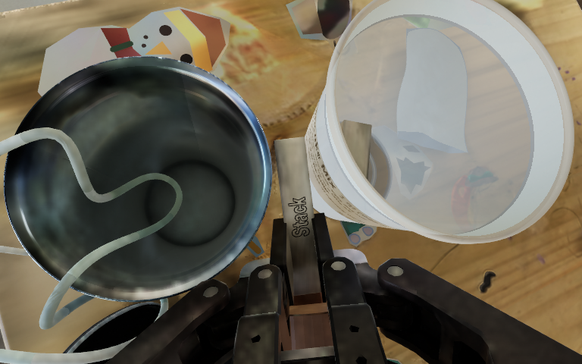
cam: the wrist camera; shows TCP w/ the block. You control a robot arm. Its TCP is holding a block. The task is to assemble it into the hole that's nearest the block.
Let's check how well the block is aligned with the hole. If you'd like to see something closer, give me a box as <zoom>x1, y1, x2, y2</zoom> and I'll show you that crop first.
<zoom>160, 100, 420, 360</zoom>
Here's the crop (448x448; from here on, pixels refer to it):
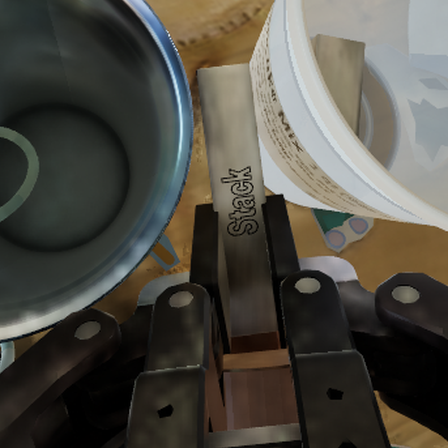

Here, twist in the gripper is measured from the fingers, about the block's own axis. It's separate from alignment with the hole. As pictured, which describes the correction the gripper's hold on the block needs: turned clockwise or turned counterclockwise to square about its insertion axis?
It needs to be turned clockwise.

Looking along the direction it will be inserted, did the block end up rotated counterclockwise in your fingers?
Yes

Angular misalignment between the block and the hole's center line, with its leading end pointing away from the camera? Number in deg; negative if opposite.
+11

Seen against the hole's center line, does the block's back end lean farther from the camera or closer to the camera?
Closer

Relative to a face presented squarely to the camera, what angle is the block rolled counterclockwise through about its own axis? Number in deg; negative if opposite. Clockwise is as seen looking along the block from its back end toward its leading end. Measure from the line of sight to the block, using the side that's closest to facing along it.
+3

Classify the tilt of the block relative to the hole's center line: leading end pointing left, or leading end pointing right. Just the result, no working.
Right

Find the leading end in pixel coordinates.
[252, 318]

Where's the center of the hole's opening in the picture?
[254, 340]

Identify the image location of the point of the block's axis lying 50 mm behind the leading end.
[231, 154]

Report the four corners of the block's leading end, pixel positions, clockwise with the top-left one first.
[226, 307], [271, 301], [282, 331], [229, 338]

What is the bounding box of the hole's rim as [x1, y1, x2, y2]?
[221, 328, 293, 354]

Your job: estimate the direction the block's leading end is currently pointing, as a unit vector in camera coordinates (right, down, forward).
[0.12, 0.99, 0.03]

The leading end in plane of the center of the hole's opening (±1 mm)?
No

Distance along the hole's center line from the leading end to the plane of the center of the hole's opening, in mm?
6.2 mm

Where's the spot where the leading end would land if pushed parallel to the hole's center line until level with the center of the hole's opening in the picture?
[254, 340]

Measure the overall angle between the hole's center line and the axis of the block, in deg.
11°
